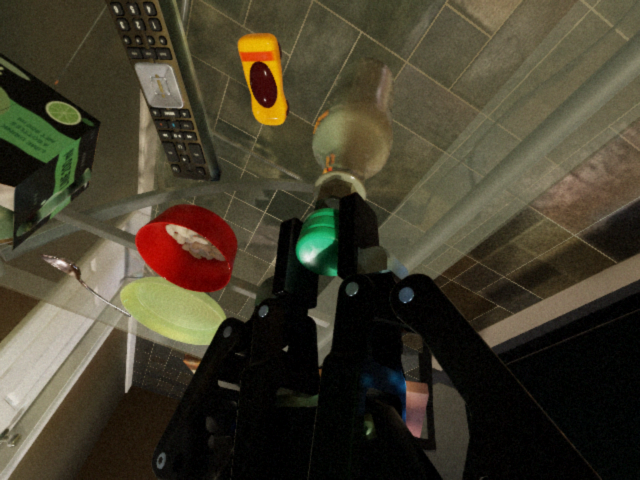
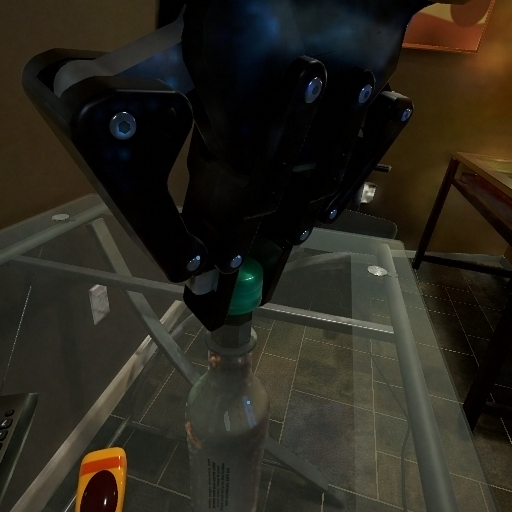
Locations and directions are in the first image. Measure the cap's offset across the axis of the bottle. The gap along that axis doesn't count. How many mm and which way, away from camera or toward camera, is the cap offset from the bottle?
2 mm away from the camera.
